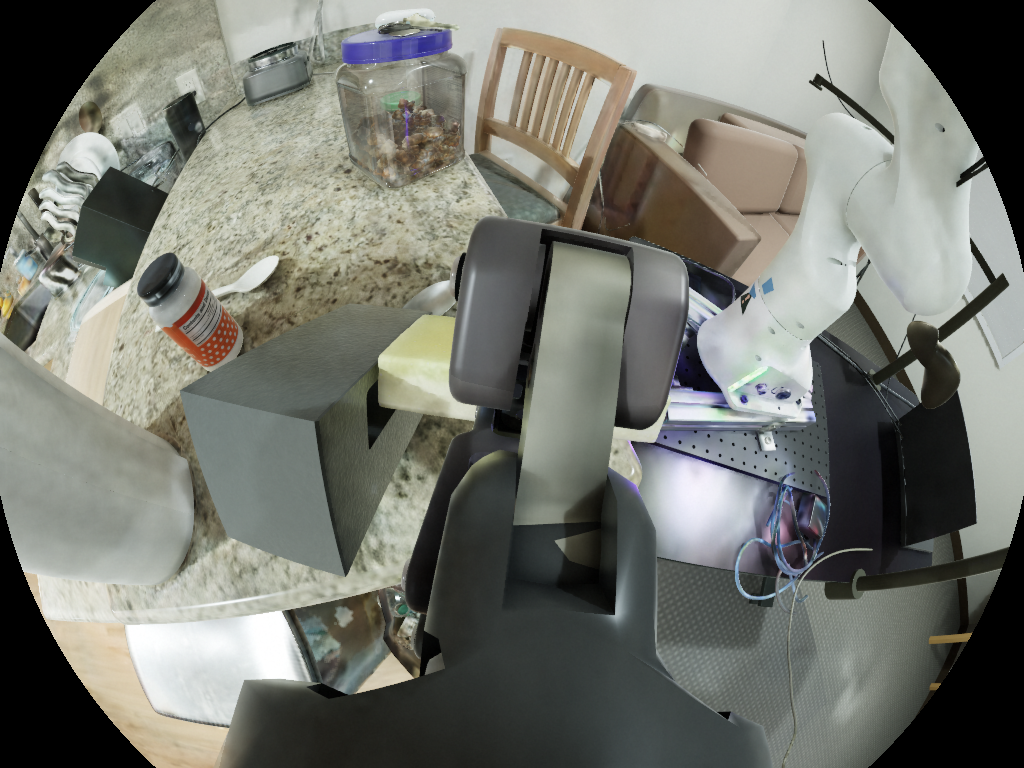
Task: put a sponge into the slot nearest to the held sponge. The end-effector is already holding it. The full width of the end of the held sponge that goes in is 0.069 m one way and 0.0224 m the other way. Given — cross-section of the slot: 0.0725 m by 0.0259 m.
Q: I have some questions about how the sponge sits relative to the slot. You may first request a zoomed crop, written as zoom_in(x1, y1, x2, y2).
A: zoom_in(260, 250, 520, 510)
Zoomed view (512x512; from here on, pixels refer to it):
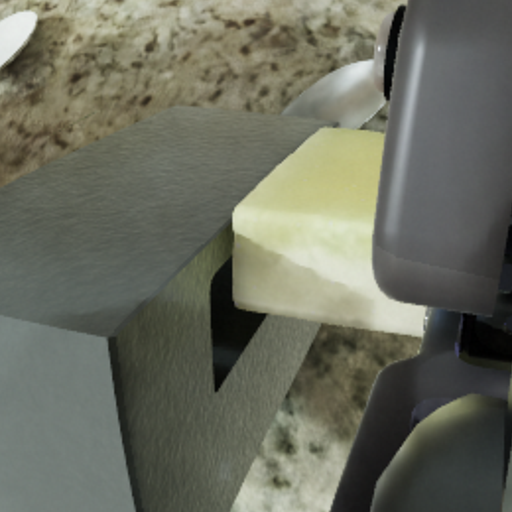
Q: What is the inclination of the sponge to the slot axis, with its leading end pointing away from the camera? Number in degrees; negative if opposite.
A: 0
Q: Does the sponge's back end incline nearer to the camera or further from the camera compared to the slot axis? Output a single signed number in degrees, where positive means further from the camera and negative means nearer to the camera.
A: 0
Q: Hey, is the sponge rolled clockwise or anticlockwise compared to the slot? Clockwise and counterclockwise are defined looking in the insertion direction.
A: Anticlockwise
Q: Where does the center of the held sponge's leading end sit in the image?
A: (278, 202)
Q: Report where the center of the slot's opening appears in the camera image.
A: (267, 266)
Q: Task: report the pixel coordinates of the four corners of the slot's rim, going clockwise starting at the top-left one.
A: (309, 173), (304, 259), (214, 395), (209, 278)
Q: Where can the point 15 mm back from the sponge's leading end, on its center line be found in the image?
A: (339, 210)
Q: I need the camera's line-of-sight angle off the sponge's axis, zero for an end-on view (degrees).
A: 74°
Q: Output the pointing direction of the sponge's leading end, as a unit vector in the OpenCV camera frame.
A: [-0.99, -0.14, -0.04]
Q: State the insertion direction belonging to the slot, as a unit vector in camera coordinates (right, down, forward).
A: [-0.99, -0.14, -0.04]
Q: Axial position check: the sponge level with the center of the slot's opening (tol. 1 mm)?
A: Yes
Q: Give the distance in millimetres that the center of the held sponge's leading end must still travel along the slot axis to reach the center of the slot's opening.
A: 0.2 mm
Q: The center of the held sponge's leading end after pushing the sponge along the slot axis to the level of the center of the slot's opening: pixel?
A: (277, 202)
